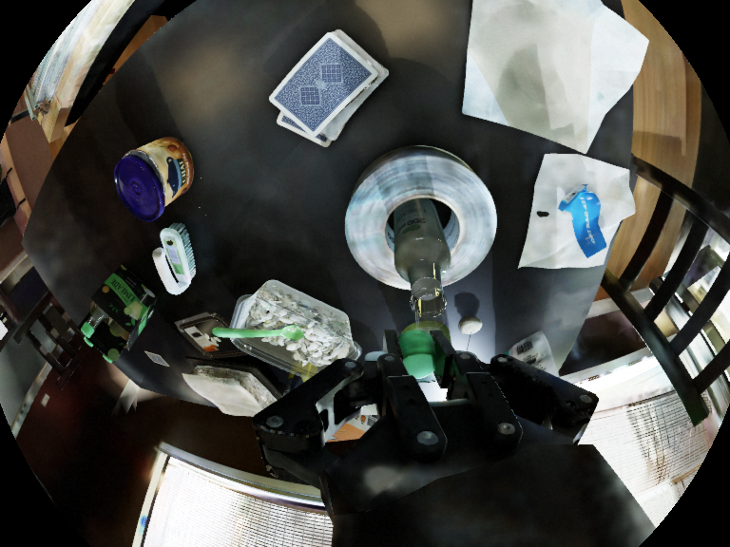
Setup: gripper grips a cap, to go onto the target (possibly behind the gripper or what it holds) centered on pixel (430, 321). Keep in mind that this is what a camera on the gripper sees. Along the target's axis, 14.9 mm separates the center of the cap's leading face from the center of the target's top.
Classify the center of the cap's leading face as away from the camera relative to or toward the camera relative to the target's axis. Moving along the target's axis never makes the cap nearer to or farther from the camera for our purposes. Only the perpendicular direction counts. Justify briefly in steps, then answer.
Leading end at [413, 344], target at [430, 321]
Gap along the axis ≈ 14.9 mm
Pushed straight on, it lands at [412, 326]
Its miss has a component of 3.0 px away from the camera
Scale that way ≈ 0.98 px/mm
Offset = 3.0 / 0.98 = 3.1 mm
=> Away
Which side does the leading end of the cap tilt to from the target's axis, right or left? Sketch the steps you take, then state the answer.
Leading end at [413, 344]
10 mm back along its center line: [415, 355]
If it were straight, that would be at [413, 357]
The difference has a component of 1.9 px right
At about 1.67 px/mm, that's 1.9 / 1.67 = 1.1 mm
Its tail end leans asin(1.1 / 10) = 6° that way, so its leading end points left
=> Left
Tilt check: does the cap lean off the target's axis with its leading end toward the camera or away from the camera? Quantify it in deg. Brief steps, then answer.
Leading end at [413, 344]
10 mm back along its center line: [415, 355]
If it were straight, that would be at [413, 357]
The difference has a component of 1.4 px toward the camera
At about 0.91 px/mm, that's 1.4 / 0.91 = 1.5 mm
Its tail end leans asin(1.5 / 10) = 9° that way, so its leading end points away from the camera
=> Away, 9 degrees
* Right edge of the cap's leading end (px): [433, 341]
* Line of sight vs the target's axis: 49 degrees
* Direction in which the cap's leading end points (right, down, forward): [0.01, -0.48, 0.88]
